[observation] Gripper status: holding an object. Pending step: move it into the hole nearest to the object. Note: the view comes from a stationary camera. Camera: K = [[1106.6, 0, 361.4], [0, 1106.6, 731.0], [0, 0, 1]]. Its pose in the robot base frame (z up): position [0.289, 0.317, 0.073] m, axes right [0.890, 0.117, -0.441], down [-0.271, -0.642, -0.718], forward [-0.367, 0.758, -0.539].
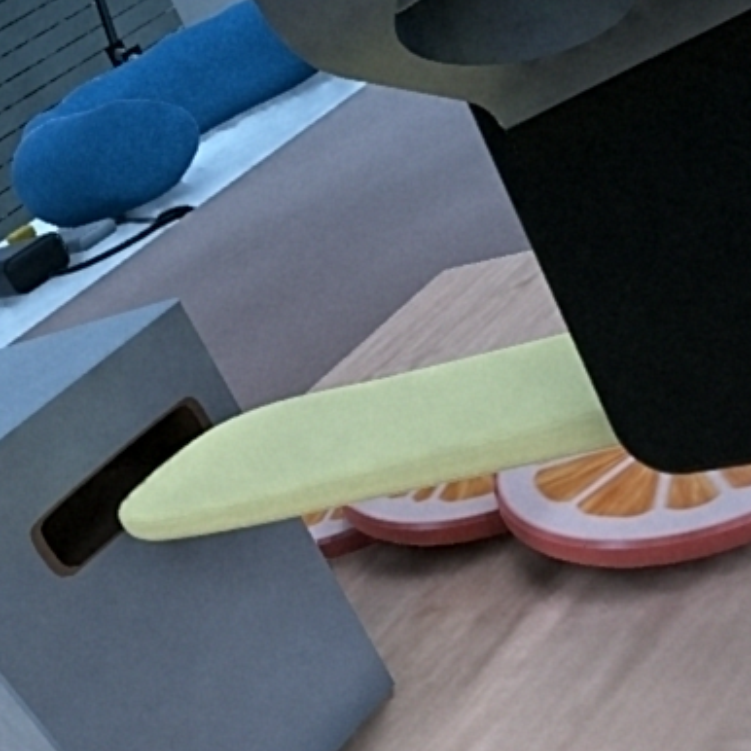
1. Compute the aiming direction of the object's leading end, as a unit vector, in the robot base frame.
[-0.85, 0.52, -0.09]

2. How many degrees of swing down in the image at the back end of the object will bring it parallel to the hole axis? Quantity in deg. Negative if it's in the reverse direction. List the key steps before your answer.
Leading end at (160, 481)
50 mm back along its center line: (483, 402)
If it were straight, that would be at (499, 455)
The difference has a component of 54.0 px up in the image
At about 12.76 px/mm, that's 54.0 / 12.76 = 4.2 mm
Its back end leans asin(4.2 / 50) = 5° that way, so its leading end points down in the image
=> 5

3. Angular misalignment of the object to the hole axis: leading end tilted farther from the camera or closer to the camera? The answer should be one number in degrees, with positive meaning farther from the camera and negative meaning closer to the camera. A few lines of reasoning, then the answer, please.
If it were straight, the object would be seen about 33° from end-on
It's seen about 32° from end-on
Its back end leans 33 - 32 = 1° closer to the camera, so its leading end points farther from the camera
=> 1

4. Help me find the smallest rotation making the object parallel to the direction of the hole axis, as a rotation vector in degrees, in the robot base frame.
[3, 4, -1]
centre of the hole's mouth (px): (129, 484)
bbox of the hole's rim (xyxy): [33, 398, 214, 575]
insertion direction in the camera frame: [-0.69, -0.12, 0.72]
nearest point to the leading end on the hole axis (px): (161, 481)
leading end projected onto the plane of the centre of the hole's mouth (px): (128, 484)
